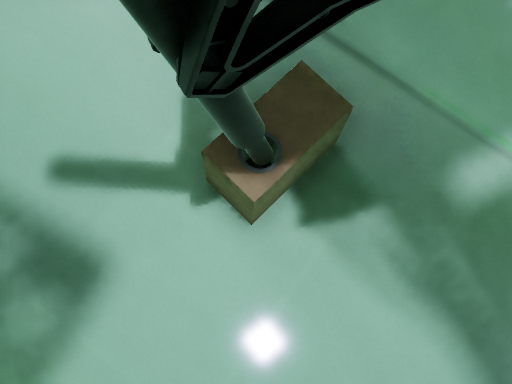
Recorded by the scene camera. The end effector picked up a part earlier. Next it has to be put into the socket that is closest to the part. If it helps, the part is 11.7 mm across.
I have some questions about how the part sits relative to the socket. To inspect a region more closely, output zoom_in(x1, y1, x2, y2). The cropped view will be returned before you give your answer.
zoom_in(200, 110, 300, 210)
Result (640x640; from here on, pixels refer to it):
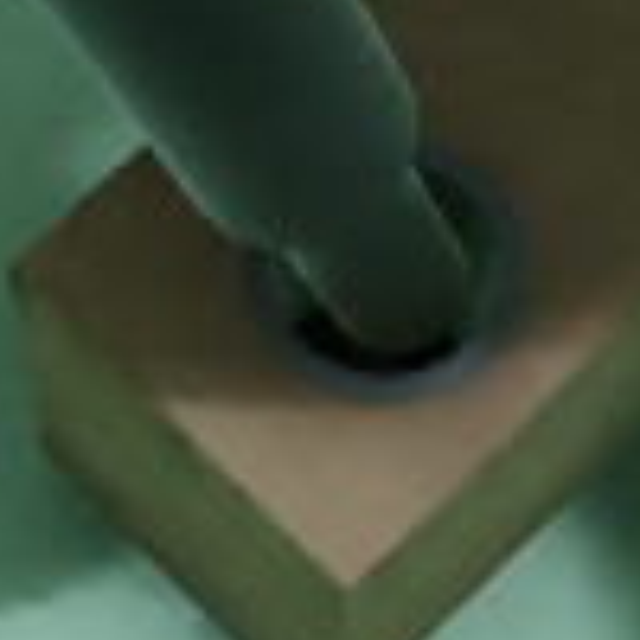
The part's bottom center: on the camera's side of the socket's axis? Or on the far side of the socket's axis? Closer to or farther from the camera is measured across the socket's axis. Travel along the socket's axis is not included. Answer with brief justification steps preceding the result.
Bottom at (402, 288), socket at (384, 265)
Gap along the axis ≈ 1.2 mm
Pushed straight in, it lands at (401, 296)
Its miss has a component of 28.3 px towards the camera
Scale that way ≈ 17.43 px/mm
Offset = 28.3 / 17.43 = 1.6 mm
Answer: camera's side
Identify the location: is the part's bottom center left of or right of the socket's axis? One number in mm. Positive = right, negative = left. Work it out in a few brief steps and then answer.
Bottom at (402, 288), socket at (384, 265)
Gap along the axis ≈ 1.2 mm
Pushed straight in, it lands at (401, 296)
Its miss has a component of 20.6 px right
Scale that way ≈ 18.38 px/mm
Offset = 20.6 / 18.38 = 1.1 mm
Answer: 1.1
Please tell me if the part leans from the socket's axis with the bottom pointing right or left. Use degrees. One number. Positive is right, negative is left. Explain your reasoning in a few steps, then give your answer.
Bottom at (402, 288)
30 mm back along its center line: (263, 84)
If it were straight, that would be at (431, 80)
The difference has a component of 165.9 px left
At about 21.67 px/mm, that's 165.9 / 21.67 = 7.7 mm
Its top leans asin(7.7 / 30) = 15° that way, so its bottom points right
Answer: 15
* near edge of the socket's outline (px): (369, 375)
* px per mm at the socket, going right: 18.4
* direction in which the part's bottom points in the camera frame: [0.22, 0.25, 0.94]
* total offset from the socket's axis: 2.0 mm
